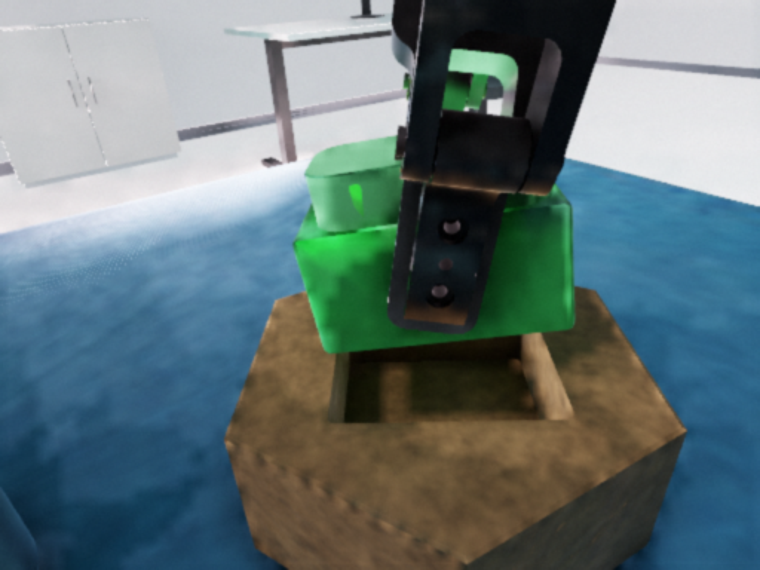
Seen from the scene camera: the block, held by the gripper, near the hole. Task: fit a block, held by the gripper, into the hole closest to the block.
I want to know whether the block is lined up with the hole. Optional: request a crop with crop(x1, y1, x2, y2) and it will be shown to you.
crop(270, 50, 710, 490)
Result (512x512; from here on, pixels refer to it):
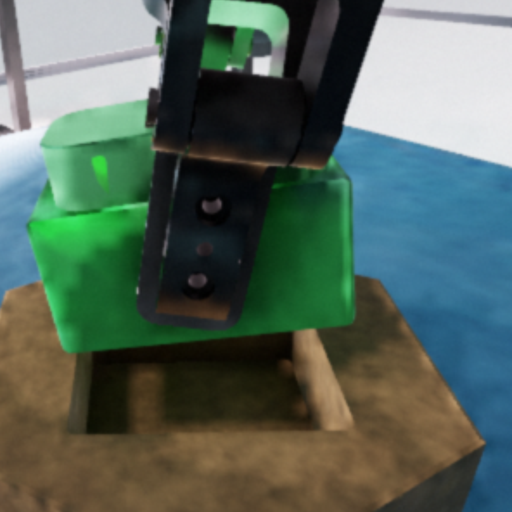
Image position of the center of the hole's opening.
(198, 350)
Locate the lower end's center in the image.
(199, 271)
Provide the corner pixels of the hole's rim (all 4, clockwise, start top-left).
(85, 293), (298, 287), (357, 429), (63, 435)
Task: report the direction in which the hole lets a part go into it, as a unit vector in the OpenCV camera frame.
[0.05, 0.86, 0.51]
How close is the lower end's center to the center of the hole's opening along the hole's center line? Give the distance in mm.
21.6 mm
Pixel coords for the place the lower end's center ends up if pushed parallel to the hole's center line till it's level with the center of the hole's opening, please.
(198, 335)
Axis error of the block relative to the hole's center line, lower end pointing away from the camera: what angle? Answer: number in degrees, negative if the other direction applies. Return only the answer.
+1.0
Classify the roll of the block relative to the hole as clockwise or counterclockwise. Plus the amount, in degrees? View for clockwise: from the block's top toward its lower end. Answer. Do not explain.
Clockwise, 2.9°
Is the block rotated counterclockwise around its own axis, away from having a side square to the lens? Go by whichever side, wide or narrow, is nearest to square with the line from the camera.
No
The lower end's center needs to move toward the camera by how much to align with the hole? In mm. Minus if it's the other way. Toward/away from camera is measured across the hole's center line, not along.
+6.7
